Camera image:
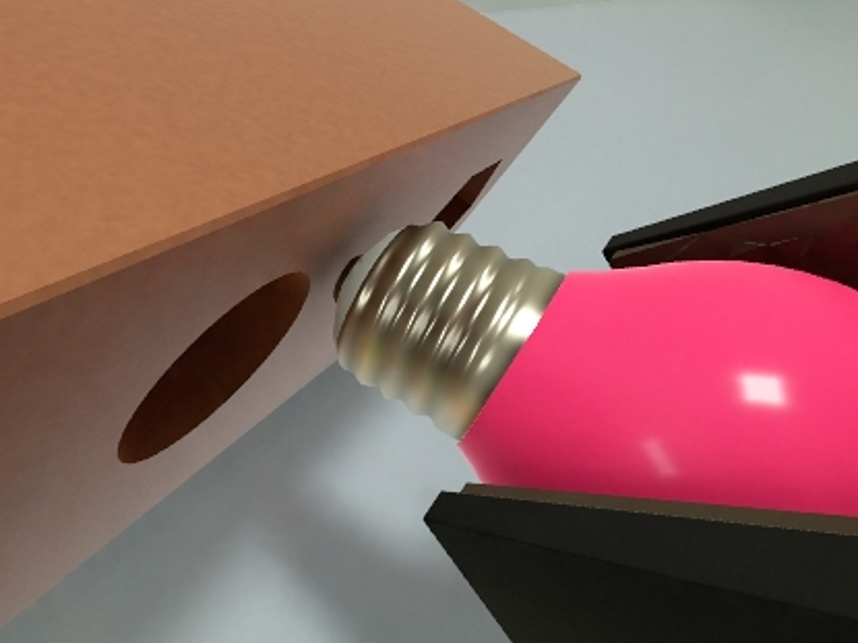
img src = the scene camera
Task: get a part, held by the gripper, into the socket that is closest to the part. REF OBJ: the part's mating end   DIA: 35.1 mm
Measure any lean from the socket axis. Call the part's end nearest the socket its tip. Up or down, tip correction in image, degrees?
Up 11.9°

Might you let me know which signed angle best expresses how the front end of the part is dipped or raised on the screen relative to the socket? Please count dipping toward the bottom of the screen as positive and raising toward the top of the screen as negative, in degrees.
+11.9°

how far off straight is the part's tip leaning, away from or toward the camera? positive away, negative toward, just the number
+6.4°

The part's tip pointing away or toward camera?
away

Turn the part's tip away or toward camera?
toward

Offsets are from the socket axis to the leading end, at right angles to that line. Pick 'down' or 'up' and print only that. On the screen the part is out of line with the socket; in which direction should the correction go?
down

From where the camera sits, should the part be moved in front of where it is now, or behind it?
in front
